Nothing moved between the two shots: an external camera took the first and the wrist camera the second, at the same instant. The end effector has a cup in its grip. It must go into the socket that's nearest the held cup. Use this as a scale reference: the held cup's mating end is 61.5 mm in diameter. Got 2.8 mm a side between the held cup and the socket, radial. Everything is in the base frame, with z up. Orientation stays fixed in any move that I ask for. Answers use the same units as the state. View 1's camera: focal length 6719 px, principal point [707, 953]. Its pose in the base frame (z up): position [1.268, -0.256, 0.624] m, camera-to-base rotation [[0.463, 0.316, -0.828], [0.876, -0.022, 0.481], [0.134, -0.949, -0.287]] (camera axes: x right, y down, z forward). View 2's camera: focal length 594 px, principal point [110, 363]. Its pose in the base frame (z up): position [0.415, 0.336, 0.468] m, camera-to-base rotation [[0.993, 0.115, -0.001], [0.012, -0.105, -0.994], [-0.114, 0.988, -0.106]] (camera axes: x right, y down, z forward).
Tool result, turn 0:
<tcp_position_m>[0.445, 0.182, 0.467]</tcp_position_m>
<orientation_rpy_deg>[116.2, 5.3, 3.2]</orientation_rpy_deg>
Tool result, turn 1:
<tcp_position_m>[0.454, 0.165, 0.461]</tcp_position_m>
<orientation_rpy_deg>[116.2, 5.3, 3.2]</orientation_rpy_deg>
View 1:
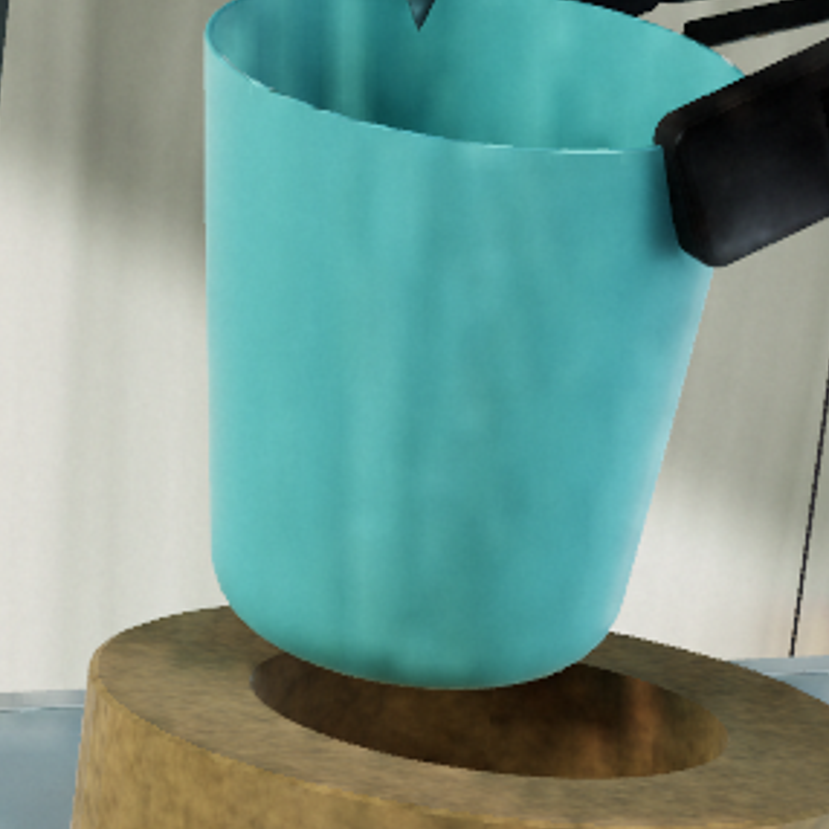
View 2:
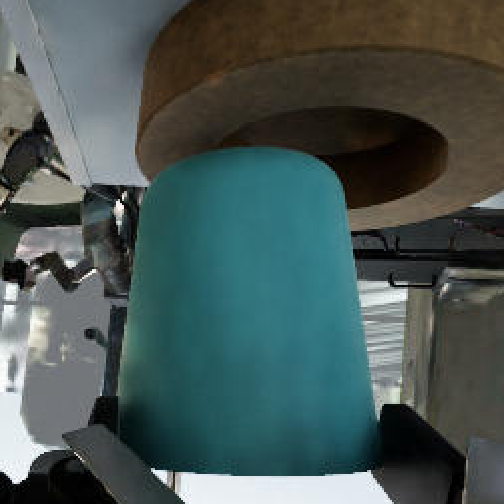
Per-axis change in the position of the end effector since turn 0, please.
[0.009, -0.017, -0.006]
